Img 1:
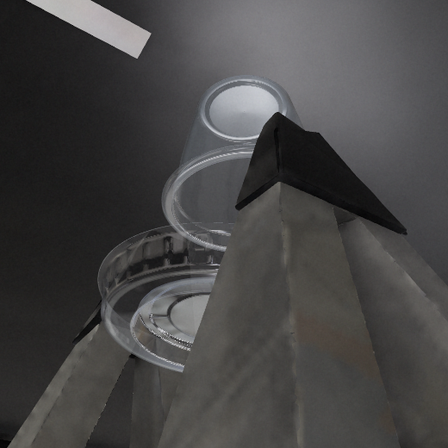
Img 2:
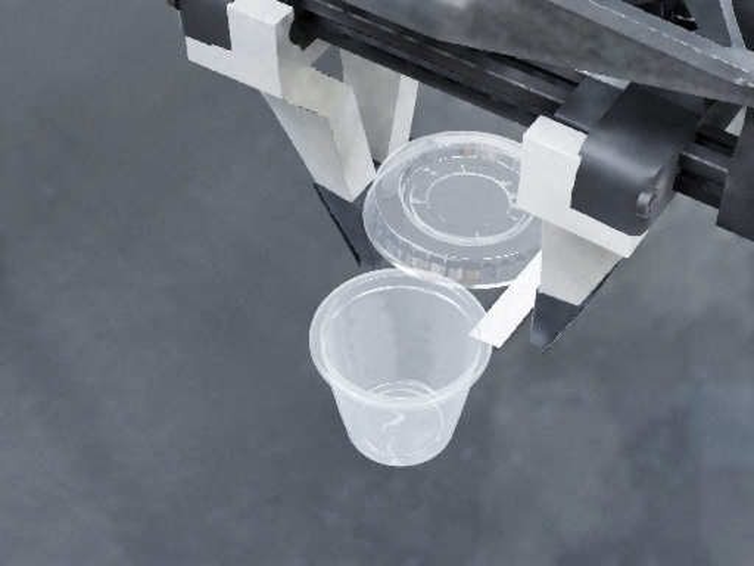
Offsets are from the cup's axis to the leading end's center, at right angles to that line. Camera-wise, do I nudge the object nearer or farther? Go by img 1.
farther
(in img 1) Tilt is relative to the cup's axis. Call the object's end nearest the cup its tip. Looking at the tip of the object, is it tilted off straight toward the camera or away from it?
Away
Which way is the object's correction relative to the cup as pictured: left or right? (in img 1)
Right
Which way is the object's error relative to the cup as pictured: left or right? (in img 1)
Left
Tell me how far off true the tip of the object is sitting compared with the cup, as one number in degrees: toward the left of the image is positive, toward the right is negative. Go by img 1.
-3°
